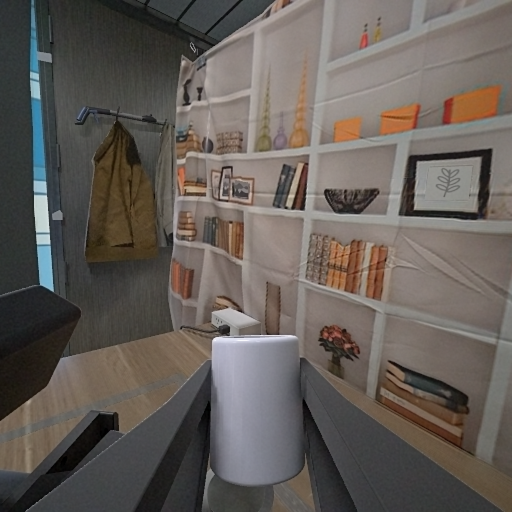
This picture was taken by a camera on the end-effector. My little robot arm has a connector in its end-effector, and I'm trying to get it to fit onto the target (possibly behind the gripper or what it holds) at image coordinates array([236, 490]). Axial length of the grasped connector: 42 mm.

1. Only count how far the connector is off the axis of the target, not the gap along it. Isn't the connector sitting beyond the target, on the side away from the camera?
Yes

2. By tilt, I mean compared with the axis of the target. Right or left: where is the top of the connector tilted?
left

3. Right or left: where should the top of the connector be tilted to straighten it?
right

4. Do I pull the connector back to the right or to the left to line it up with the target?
left

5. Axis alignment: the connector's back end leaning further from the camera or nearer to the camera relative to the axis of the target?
further

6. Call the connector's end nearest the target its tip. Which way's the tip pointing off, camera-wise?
Toward the camera.
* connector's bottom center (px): (257,461)
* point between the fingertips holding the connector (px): (255,370)
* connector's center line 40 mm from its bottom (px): (255,342)
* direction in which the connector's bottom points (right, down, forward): [0.02, 0.97, -0.25]
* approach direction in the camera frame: [-0.04, 0.99, 0.15]
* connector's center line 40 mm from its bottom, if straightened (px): (262,355)
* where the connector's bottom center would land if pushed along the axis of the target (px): (256,482)
